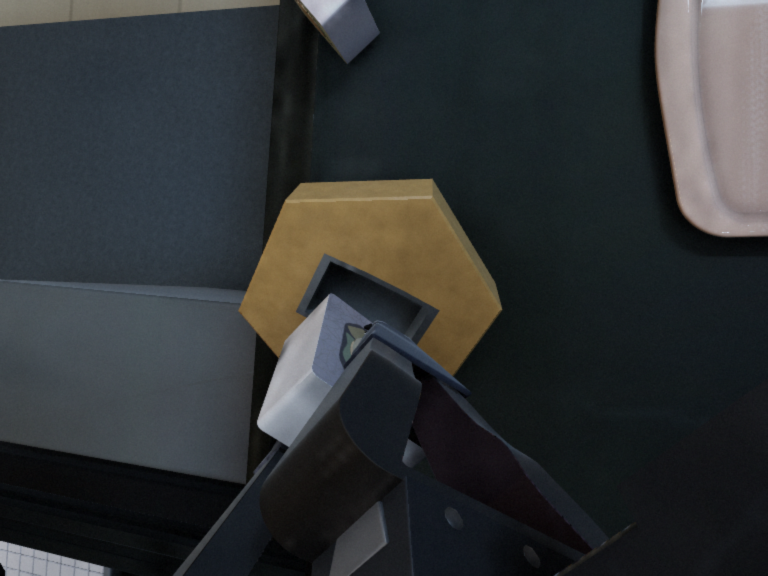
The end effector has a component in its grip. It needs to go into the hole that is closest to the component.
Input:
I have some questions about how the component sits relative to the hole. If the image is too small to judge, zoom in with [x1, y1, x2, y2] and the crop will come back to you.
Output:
[210, 190, 500, 480]
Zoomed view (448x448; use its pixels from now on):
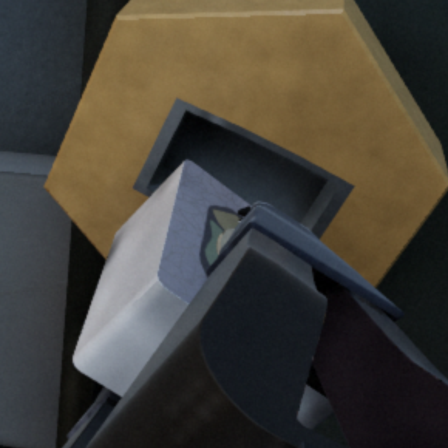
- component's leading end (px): (226, 247)
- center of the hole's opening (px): (241, 187)
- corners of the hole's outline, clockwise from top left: (186, 108), (340, 184), (292, 259), (145, 189)
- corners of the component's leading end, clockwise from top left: (185, 156), (332, 266), (261, 327), (117, 228)
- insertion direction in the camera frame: [0.09, -0.45, 0.89]
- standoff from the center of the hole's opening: 27.8 mm
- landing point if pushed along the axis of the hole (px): (242, 178)
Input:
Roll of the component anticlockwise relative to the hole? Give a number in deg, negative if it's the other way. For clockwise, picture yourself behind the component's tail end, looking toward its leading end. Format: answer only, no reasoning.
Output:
-15
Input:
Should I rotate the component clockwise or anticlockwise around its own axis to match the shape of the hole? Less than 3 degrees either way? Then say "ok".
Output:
anticlockwise
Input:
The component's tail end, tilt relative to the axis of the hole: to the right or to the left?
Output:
right
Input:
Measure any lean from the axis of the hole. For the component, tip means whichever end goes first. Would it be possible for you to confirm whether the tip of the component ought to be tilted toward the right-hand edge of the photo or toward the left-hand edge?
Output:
It ought to be tilted toward the right-hand edge.
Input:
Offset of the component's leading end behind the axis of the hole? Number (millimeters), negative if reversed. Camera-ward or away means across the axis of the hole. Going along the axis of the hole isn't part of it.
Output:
-2.3
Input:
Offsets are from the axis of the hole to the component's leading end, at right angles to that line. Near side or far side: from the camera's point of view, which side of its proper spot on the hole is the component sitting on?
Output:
Near side
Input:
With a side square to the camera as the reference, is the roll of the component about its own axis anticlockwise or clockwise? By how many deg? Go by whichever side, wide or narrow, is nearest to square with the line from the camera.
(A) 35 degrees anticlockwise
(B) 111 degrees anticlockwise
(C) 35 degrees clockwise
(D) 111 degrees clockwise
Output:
C
